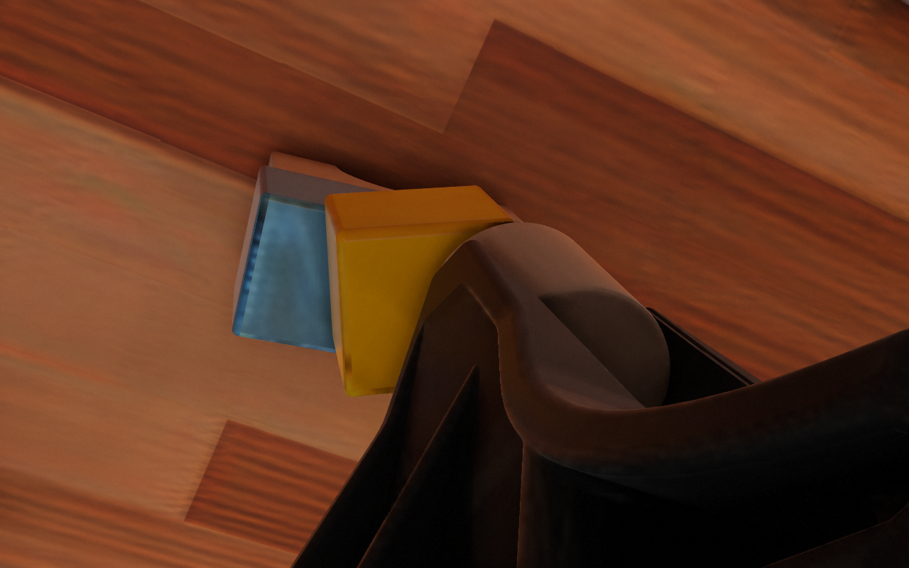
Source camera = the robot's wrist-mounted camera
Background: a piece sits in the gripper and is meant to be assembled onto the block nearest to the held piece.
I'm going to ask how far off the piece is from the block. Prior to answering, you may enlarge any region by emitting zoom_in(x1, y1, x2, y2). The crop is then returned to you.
zoom_in(250, 30, 780, 560)
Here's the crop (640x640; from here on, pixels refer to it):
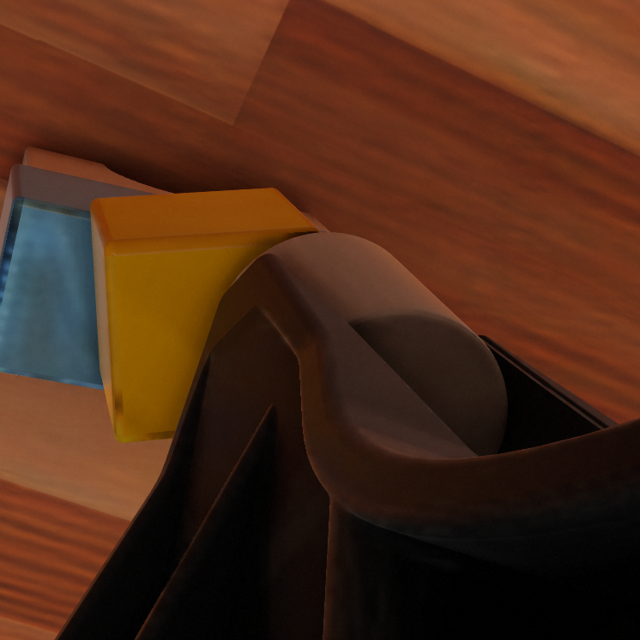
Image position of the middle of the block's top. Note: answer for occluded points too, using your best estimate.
(218, 339)
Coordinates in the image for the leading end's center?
(317, 332)
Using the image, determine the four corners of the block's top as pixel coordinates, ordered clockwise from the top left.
(103, 244), (324, 229), (324, 427), (115, 447)
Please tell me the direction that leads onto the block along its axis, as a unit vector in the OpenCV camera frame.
[-0.19, -0.30, 0.94]
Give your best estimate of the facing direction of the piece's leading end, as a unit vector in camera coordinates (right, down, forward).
[-0.22, -0.35, 0.91]
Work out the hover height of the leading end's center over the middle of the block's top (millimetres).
4 mm
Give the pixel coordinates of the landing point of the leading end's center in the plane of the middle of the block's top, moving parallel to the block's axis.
(309, 323)
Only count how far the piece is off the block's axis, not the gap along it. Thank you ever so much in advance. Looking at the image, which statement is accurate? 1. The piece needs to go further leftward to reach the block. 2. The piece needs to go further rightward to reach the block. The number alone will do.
1
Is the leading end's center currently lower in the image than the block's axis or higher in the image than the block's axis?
Higher
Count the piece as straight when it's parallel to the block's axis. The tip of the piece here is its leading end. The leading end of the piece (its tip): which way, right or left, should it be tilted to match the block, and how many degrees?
Right, 2°
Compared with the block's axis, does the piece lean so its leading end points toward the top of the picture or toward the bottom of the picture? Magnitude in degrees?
Up, 3 degrees
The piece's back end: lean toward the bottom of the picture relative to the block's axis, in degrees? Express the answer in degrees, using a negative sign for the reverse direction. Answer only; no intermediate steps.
3
